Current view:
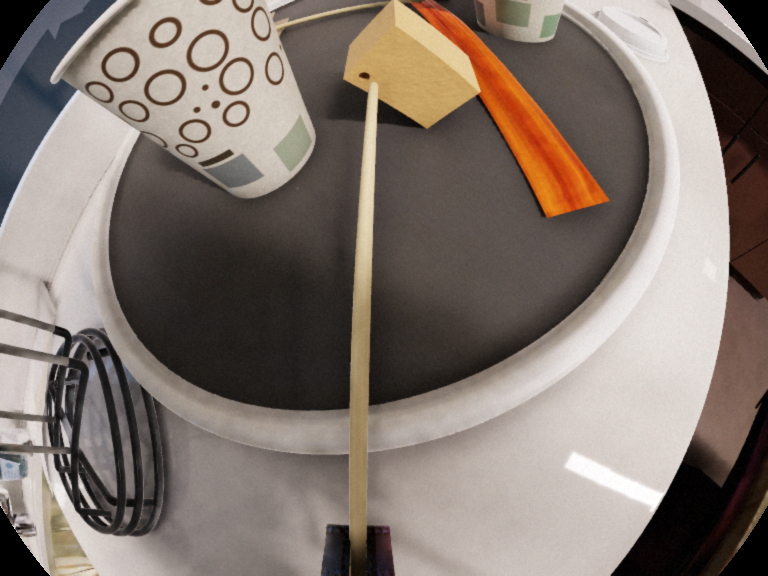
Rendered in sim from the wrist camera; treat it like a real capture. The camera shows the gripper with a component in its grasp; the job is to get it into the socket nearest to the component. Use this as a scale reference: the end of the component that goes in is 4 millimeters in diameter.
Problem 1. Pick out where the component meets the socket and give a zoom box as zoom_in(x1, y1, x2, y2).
zoom_in(320, 40, 420, 140)
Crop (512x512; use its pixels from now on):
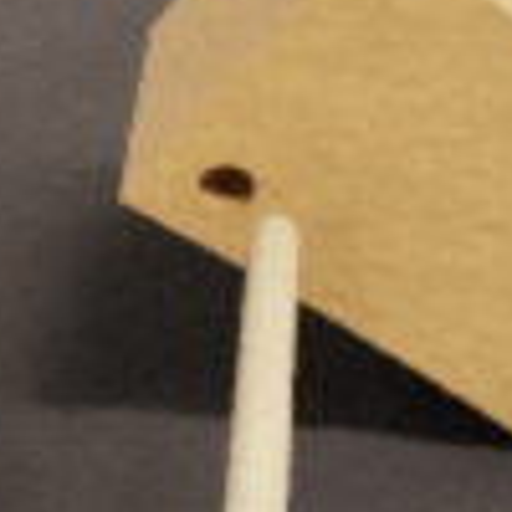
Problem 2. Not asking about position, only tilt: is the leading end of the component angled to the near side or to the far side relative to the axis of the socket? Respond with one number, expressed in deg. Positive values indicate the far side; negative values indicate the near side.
-2
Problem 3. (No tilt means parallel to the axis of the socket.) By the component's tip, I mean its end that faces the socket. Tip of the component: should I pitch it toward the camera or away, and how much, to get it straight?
Away, 2°
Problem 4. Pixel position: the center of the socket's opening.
(226, 188)
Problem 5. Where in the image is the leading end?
(274, 224)
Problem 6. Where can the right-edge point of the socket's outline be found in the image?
(256, 189)
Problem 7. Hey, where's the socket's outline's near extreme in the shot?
(227, 165)
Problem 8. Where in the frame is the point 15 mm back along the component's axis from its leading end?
(266, 343)
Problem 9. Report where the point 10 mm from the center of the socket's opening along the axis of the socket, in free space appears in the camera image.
(220, 256)
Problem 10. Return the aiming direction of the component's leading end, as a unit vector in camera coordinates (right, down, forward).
[0.02, -0.97, 0.25]
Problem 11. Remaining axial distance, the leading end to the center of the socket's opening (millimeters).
5.4 mm
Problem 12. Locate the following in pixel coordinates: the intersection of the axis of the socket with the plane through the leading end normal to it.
(223, 224)
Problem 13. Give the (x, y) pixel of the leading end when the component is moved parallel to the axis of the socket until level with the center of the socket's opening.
(276, 188)
